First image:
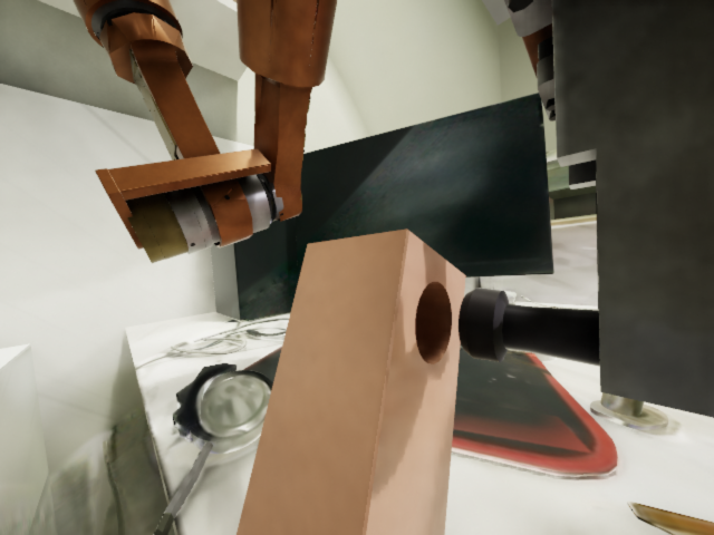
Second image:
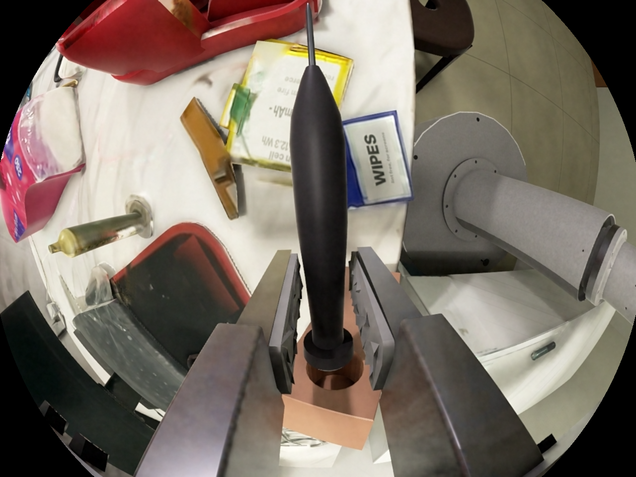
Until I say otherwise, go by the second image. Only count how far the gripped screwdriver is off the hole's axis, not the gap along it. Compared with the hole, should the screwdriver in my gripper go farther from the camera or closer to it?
It should go farther from the camera.
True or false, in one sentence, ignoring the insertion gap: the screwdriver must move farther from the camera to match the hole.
True, it must move farther from the camera.
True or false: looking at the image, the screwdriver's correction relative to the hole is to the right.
True
